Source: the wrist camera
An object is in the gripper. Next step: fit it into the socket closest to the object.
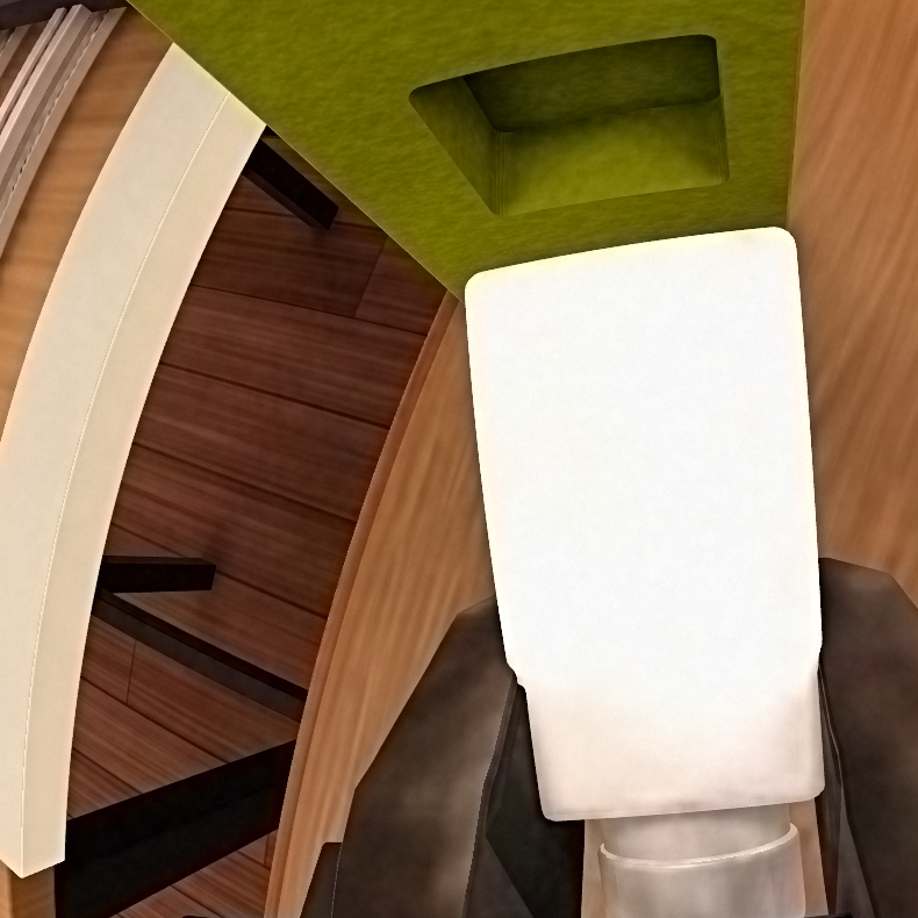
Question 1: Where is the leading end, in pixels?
(647, 311)
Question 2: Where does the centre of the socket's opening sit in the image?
(586, 136)
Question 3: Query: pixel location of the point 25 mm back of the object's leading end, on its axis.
(664, 515)
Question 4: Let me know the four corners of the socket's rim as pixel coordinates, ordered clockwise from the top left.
(401, 91), (718, 32), (730, 183), (496, 218)
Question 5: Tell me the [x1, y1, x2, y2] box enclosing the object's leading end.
[459, 217, 793, 381]
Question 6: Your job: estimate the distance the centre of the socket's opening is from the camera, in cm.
10.3 cm
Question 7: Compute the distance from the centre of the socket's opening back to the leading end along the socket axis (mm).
24.7
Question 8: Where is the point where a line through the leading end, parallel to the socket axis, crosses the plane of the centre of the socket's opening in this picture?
(635, 139)
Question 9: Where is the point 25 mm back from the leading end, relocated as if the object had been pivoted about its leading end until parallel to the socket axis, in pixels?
(664, 519)
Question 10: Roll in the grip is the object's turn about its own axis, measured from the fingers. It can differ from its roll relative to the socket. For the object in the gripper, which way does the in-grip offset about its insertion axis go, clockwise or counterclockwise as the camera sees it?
counterclockwise
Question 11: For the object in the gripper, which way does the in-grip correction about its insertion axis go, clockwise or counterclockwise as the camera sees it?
clockwise
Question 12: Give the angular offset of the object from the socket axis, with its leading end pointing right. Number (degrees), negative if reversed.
0.1
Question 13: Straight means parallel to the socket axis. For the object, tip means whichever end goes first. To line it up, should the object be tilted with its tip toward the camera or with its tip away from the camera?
Tilt it 6.3° with its tip toward the camera.
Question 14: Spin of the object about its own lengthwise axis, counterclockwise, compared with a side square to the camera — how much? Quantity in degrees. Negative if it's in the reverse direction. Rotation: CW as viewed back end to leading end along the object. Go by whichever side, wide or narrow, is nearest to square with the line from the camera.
6.9
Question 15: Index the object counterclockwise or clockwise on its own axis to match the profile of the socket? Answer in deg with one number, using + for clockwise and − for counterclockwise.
0.3
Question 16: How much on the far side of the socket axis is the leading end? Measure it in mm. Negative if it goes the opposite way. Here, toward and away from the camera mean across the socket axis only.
1.6
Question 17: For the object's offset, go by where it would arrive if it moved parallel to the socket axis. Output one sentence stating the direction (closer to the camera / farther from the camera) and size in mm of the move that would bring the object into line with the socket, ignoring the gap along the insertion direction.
Move it 1.6 mm closer to the camera.
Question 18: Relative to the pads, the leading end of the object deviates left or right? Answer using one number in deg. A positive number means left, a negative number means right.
0.6
